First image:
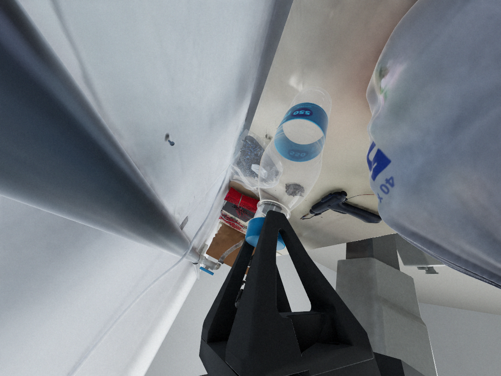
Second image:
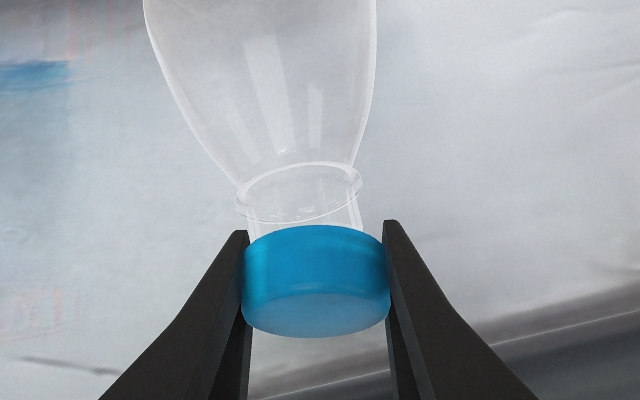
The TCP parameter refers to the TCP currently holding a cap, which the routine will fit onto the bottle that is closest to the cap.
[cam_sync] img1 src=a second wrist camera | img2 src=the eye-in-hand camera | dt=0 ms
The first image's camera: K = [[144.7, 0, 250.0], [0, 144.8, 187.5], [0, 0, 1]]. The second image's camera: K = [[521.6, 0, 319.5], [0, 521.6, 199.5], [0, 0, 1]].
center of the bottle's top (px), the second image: [309, 245]
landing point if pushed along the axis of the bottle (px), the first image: [268, 223]

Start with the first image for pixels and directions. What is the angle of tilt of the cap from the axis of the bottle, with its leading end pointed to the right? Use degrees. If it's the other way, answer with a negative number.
-11

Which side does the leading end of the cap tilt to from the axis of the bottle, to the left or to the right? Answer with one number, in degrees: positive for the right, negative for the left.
-11

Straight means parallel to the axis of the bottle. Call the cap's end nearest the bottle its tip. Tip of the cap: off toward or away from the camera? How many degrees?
Away, 5°
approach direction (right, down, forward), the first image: [0.39, -0.75, 0.53]
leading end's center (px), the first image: [267, 226]
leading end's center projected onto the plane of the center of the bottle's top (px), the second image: [311, 244]
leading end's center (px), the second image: [314, 257]
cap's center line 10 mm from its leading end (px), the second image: [315, 299]
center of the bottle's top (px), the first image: [268, 223]
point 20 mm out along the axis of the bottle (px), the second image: [326, 331]
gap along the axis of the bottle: 3.2 mm

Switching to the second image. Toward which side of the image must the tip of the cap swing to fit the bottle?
Left
